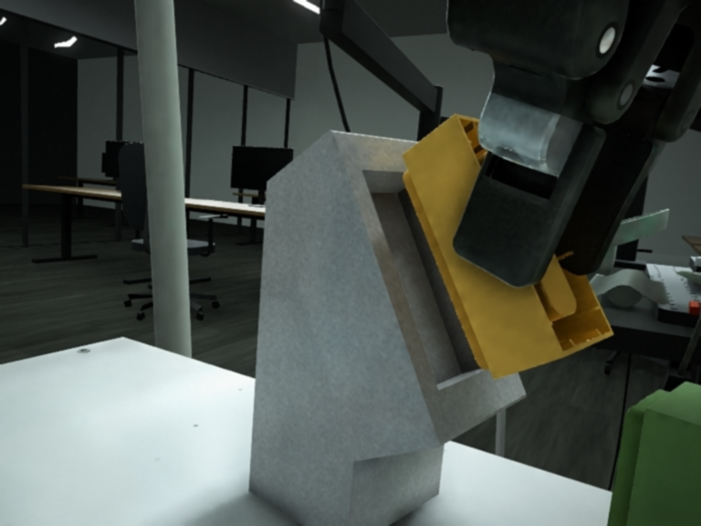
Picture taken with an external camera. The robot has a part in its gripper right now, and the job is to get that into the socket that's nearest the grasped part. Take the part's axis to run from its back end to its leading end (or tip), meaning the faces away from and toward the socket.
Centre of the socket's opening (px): (432, 270)
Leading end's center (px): (464, 264)
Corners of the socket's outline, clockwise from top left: (361, 169), (428, 173), (499, 363), (438, 390)
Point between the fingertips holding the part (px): (522, 264)
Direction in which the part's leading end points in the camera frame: [-0.63, 0.40, 0.66]
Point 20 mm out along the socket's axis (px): (488, 244)

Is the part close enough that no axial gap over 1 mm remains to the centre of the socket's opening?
No
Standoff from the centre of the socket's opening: 9.6 mm
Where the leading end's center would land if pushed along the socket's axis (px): (438, 275)

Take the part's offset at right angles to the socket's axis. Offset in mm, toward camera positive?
-1.7 mm

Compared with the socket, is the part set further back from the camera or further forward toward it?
Further back

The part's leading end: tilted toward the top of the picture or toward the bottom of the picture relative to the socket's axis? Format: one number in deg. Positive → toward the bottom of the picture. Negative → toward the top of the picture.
3.2

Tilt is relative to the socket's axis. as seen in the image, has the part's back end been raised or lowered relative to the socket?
it's been raised.

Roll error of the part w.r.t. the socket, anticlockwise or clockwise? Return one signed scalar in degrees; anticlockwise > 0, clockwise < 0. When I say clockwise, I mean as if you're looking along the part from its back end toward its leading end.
-1.2

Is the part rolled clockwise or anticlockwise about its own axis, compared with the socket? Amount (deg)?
Clockwise, 1.2°

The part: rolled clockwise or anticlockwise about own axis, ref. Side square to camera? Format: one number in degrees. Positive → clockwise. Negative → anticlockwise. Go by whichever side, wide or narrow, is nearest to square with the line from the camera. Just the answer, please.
11.2
